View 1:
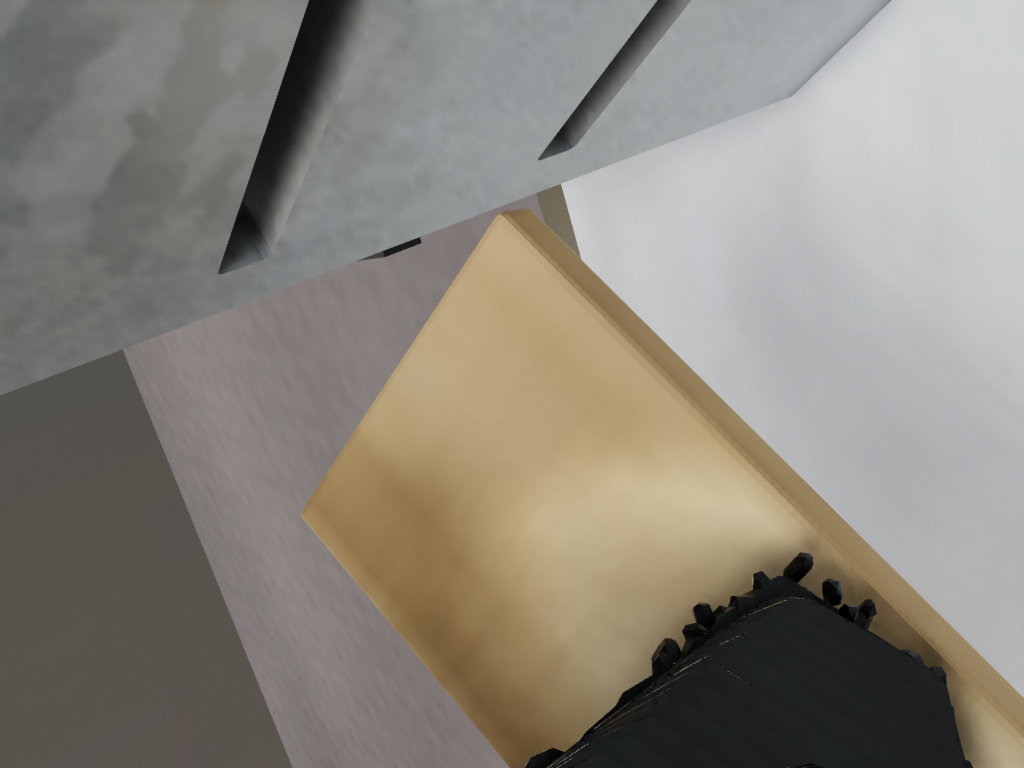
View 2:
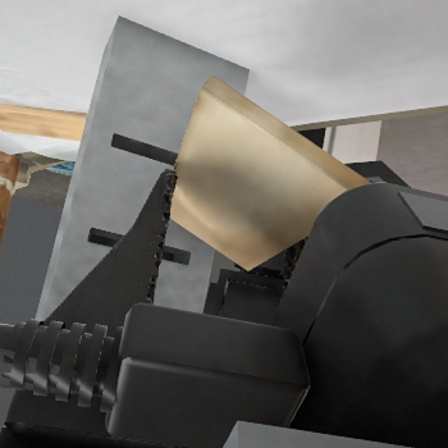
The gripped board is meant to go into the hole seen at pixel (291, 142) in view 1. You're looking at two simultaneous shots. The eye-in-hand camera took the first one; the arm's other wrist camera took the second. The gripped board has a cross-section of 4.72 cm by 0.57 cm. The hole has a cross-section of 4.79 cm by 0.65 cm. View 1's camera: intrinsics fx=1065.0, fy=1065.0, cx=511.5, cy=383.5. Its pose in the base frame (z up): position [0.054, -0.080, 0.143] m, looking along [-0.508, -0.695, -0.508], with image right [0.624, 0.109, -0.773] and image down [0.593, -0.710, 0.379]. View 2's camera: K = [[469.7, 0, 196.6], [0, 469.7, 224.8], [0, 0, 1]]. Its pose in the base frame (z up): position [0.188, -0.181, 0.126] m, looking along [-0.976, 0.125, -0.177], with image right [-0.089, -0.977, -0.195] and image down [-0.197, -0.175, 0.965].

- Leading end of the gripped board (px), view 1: (402, 373)
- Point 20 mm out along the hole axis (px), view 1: (403, 336)
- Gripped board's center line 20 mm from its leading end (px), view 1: (525, 508)
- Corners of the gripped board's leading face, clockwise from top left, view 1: (497, 209), (529, 203), (329, 499), (296, 514)
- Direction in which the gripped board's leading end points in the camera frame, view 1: [-0.66, -0.70, 0.26]
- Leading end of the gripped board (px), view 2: (206, 236)
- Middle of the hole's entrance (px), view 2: (141, 247)
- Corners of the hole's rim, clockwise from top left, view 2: (90, 227), (191, 252), (188, 265), (87, 241)
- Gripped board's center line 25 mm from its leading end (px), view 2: (219, 220)
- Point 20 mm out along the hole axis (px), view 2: (154, 244)
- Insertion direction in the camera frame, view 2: [-0.37, 0.09, 0.92]
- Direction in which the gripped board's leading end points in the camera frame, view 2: [-0.18, 0.26, 0.95]
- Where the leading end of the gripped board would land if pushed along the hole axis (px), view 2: (191, 238)
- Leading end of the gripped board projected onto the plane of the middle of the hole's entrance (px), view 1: (322, 234)

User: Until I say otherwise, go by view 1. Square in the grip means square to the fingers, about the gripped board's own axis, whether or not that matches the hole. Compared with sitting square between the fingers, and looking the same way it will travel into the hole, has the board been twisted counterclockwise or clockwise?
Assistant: clockwise

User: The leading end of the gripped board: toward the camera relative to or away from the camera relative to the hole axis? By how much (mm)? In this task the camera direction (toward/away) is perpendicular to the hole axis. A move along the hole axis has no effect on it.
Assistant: Away, 24.6 mm

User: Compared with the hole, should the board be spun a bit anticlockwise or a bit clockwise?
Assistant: anticlockwise

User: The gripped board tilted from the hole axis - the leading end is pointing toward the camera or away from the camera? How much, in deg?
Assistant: Away, 8.8°

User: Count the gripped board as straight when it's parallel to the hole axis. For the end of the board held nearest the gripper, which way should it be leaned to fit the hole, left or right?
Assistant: left

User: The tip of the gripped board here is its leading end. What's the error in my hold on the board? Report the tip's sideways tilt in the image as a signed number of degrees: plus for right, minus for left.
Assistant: -11.7°

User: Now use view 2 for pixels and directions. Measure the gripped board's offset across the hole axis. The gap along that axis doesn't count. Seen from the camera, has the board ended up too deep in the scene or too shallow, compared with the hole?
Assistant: Too deep

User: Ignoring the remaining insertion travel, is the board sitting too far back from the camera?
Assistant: Yes.
